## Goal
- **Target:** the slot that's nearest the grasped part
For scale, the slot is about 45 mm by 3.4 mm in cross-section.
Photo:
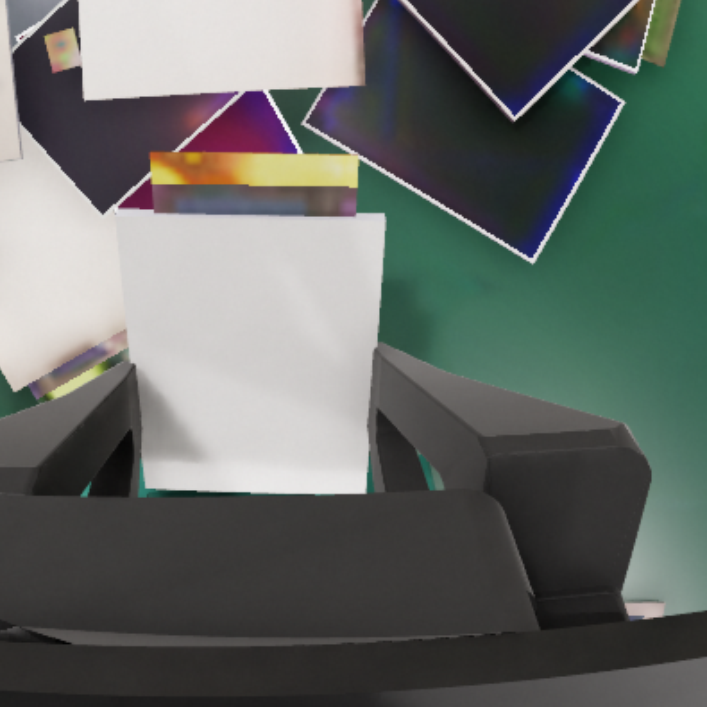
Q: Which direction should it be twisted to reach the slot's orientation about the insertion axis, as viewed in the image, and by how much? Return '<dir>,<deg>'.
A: counterclockwise,2
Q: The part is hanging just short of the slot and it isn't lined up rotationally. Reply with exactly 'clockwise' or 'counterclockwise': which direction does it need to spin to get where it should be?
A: counterclockwise
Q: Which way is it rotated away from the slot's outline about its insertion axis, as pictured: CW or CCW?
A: CW
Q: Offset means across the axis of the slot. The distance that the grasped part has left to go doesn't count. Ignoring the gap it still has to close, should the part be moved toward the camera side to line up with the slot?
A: No
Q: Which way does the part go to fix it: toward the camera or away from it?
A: Away from the camera, 3 mm.
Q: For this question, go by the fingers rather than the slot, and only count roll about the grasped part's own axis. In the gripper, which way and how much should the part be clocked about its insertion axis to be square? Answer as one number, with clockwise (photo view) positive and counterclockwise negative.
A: -4°
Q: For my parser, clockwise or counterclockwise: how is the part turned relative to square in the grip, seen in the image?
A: clockwise
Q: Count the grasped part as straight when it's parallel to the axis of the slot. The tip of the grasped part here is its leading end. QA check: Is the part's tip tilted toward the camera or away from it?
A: The tip is tilted 11° away from the camera.
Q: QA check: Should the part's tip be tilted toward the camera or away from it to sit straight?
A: The tip should be tilted 11° toward the camera.
